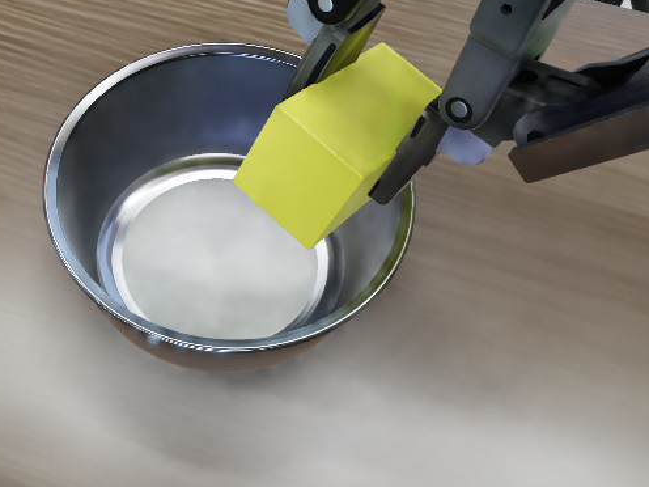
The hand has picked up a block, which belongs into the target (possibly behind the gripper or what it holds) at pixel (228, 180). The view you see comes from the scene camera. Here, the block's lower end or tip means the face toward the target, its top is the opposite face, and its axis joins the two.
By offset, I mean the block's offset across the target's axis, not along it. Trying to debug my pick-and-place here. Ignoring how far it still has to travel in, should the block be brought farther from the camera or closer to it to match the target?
Farther
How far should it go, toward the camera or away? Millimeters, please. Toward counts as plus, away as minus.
-4 mm
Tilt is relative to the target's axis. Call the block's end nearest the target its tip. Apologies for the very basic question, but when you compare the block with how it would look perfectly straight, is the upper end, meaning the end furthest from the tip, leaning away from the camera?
Yes
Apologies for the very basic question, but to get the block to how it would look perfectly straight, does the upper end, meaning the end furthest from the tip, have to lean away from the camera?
No
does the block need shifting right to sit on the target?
no
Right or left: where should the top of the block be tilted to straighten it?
left
